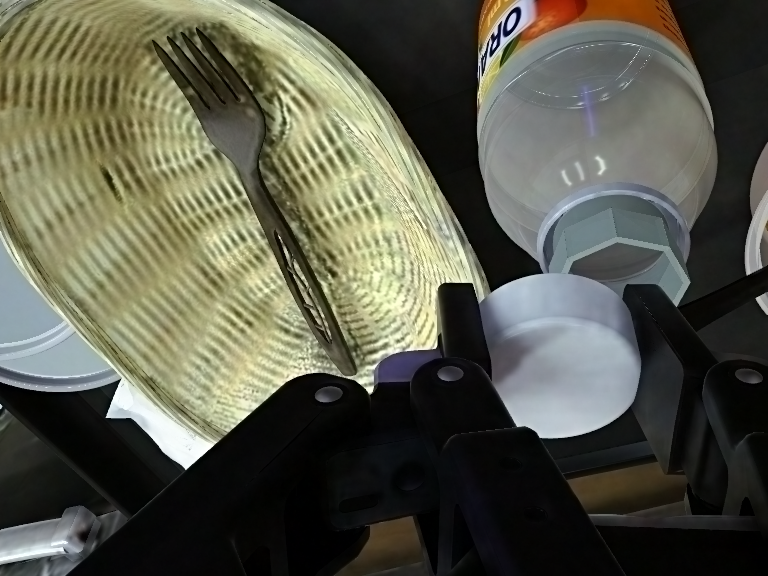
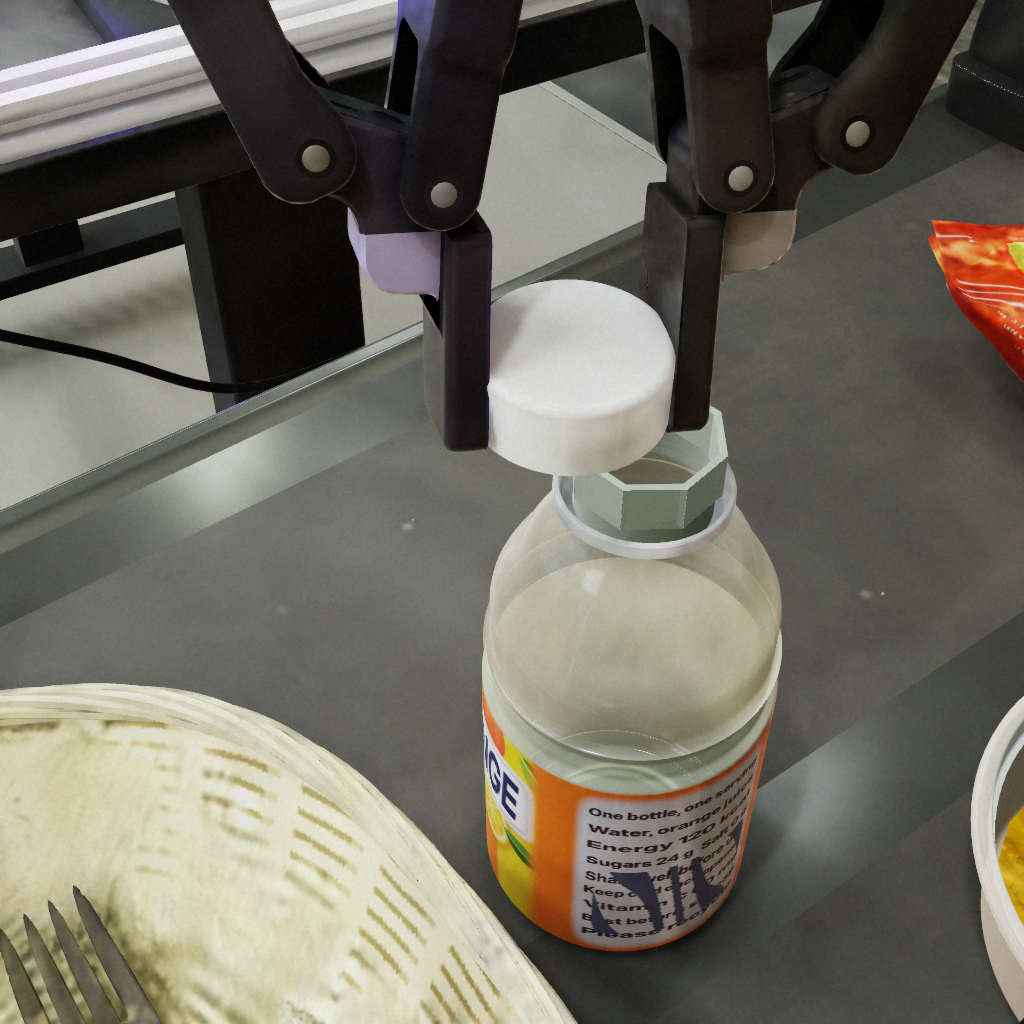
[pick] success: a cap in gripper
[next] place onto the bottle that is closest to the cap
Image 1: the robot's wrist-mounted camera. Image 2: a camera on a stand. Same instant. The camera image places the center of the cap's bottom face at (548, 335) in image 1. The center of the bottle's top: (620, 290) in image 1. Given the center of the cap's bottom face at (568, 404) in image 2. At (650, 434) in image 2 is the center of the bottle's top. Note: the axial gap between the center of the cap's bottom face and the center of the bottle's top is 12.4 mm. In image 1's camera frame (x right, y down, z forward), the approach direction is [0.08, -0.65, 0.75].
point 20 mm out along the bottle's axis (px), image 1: (634, 357)
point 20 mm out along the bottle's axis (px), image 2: (659, 348)
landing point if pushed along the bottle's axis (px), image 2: (565, 456)
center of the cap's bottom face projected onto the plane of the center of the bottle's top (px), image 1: (544, 296)
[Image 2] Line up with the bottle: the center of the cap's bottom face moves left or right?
right
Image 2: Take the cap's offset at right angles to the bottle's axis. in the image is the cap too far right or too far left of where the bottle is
too far left
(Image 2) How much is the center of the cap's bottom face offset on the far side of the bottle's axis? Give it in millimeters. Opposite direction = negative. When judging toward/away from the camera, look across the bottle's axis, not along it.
-7.2
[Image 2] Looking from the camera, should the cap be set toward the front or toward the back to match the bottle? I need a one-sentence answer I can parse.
It should be set toward the back.
